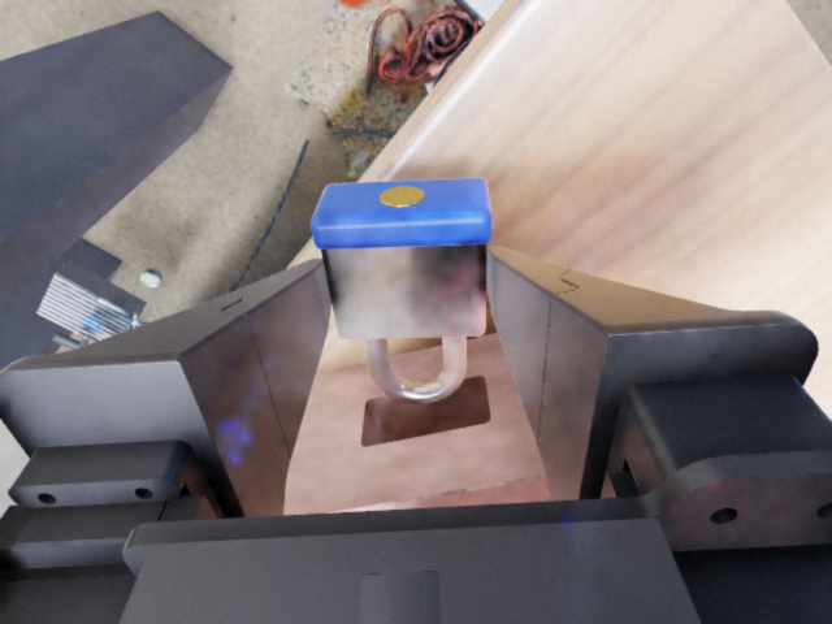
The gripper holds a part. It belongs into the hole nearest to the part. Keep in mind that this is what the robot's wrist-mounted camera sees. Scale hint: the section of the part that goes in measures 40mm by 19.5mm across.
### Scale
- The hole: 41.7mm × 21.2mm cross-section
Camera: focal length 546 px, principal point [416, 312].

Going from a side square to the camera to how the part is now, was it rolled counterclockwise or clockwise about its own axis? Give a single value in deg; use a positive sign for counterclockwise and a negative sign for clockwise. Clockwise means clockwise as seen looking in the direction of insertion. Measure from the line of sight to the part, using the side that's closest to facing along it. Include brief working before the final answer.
Across its leading end, its midline runs from [400, 400] to [440, 400]
Square to the camera, that would run from [400, 402] to [440, 398]
So it's rolled about 6° clockwise
Final answer: -6

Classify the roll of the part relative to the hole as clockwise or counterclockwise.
clockwise

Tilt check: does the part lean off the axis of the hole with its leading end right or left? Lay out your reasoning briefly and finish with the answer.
Leading end at [420, 400]
50 mm back along its center line: [408, 268]
If it were straight, that would be at [367, 270]
The difference has a component of 37.8 px right
At about 3.77 px/mm, that's 37.8 / 3.77 = 10.0 mm
Its tail end leans asin(10.0 / 50) = 12° that way, so its leading end points left
Final answer: left

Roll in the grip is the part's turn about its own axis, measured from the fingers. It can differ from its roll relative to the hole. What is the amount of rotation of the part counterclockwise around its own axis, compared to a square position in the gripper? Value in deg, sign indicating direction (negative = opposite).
-4

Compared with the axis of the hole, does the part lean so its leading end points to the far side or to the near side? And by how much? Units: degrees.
far side, 6 degrees

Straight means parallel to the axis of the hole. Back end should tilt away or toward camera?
away

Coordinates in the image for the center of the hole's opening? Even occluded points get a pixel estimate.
[424, 410]

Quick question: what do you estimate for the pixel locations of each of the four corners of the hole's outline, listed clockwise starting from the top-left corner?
[365, 399], [484, 374], [491, 422], [360, 448]

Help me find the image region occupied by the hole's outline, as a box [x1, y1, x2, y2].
[360, 374, 491, 448]

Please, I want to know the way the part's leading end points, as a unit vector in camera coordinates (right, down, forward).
[0.07, 0.79, 0.61]

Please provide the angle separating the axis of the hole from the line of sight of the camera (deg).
47 degrees

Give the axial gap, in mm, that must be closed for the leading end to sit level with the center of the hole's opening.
4.0 mm

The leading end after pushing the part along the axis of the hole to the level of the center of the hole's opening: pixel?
[423, 409]
